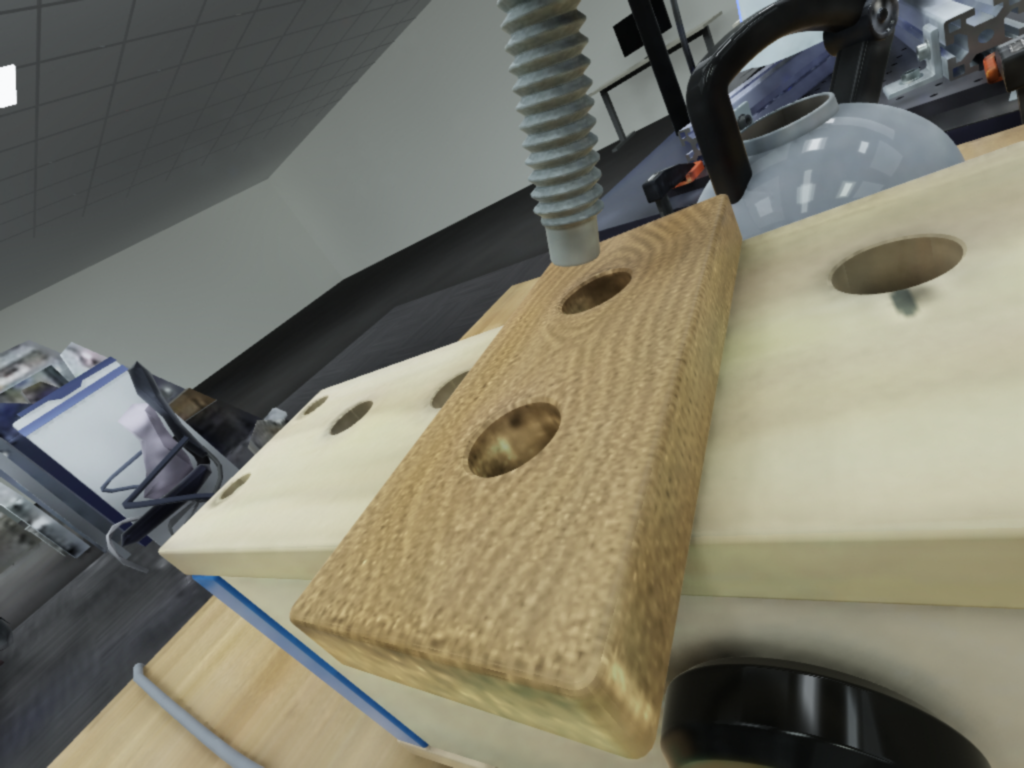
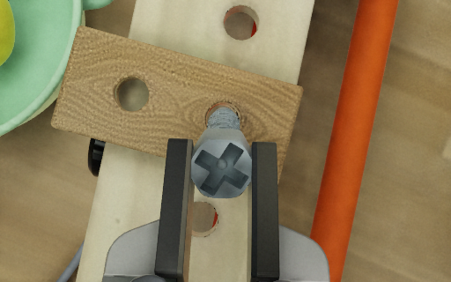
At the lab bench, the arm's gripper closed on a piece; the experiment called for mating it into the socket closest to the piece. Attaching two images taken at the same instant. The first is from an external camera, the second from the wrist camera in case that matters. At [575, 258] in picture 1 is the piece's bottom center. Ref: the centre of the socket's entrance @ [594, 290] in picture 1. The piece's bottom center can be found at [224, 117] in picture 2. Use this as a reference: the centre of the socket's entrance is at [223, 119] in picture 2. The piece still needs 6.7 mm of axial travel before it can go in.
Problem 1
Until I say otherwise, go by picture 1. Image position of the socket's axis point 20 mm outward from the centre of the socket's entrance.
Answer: [540, 183]
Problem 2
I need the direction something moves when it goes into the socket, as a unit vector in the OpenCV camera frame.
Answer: [0.50, 0.76, 0.41]
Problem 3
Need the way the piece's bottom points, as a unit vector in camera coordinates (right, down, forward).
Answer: [0.20, 0.81, 0.54]
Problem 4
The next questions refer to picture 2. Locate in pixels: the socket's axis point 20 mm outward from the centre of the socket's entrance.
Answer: [224, 116]
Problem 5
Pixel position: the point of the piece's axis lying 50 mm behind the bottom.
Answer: [221, 166]
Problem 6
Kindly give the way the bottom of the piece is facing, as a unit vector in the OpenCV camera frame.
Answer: [0.01, -0.31, 0.95]
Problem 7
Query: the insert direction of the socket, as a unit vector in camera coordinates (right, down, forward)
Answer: [-0.02, 0.01, 1.00]
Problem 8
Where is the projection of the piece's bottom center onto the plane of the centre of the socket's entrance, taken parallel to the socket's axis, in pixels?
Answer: [223, 118]
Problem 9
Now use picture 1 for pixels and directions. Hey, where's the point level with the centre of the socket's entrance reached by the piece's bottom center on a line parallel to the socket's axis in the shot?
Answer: [592, 291]
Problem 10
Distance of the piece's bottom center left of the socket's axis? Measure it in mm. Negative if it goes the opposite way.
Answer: +0.4
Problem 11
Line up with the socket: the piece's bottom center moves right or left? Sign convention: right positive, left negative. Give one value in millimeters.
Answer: +0.4
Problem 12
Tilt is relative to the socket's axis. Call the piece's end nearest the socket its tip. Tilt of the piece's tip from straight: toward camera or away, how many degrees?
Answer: Away, 6°
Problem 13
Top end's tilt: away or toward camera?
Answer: toward
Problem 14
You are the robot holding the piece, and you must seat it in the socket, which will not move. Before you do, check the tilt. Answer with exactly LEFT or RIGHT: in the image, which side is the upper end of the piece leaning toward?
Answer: RIGHT
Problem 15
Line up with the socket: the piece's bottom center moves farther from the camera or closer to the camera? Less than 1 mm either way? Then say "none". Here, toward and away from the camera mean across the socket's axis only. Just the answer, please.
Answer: none
